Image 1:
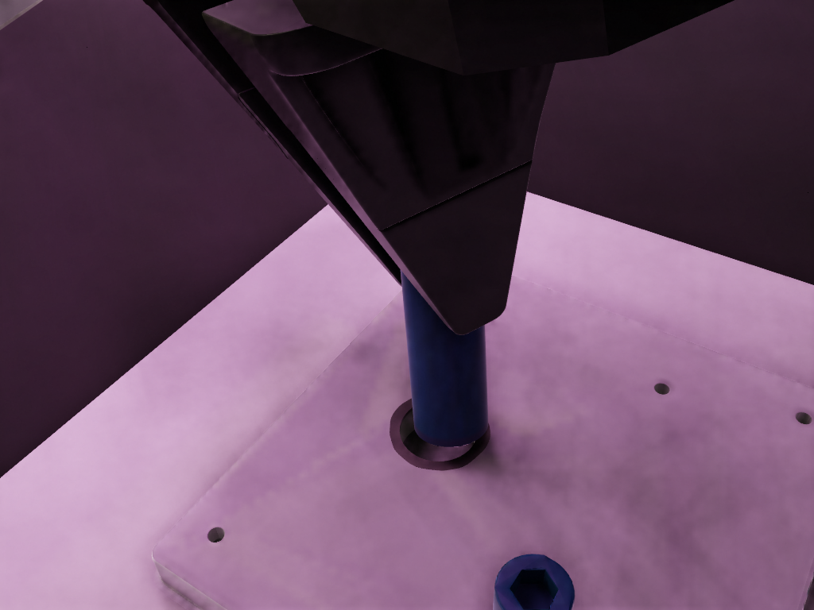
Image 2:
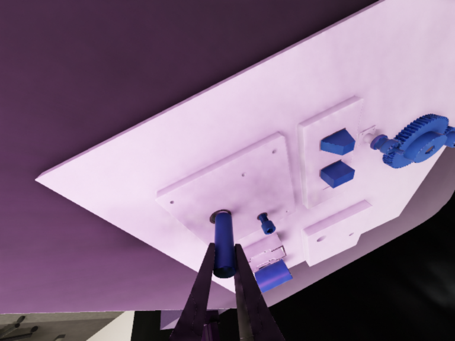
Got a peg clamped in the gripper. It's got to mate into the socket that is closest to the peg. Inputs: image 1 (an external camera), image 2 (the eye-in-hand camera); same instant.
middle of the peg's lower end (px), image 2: [223, 217]
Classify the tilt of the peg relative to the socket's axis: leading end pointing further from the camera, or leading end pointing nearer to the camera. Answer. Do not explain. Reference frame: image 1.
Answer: nearer
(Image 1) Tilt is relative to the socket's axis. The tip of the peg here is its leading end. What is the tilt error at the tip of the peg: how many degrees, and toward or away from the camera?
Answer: 14° toward the camera
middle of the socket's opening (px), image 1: [438, 429]
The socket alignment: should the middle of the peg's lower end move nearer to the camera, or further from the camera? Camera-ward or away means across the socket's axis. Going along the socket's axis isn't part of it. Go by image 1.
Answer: further
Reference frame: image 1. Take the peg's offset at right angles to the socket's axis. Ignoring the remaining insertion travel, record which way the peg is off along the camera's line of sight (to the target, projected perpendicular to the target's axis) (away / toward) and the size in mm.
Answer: Toward, 0.9 mm
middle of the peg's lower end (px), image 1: [451, 425]
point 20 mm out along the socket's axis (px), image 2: [225, 235]
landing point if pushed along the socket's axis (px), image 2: [222, 215]
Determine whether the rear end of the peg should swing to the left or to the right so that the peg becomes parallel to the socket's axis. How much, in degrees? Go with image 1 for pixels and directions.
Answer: right, 3 degrees
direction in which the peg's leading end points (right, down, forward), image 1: [0.08, 0.88, 0.47]
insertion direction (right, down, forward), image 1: [0.03, 0.73, 0.68]
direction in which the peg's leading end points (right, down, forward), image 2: [-0.04, -0.52, 0.86]
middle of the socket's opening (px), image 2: [220, 217]
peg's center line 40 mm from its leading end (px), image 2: [224, 259]
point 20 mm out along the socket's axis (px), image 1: [438, 367]
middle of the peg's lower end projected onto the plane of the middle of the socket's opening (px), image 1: [451, 433]
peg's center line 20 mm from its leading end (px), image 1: [446, 346]
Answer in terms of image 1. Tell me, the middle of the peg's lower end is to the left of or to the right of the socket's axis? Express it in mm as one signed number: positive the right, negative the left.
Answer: 2.8
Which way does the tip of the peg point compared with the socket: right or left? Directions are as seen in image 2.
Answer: Right
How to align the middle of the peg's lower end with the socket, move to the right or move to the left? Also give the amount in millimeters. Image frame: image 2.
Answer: left, 2.6 mm
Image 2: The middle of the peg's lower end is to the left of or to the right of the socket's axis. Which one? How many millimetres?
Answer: right, 2.6 mm
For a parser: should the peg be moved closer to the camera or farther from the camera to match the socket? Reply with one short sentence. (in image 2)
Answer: It should be moved farther from the camera.
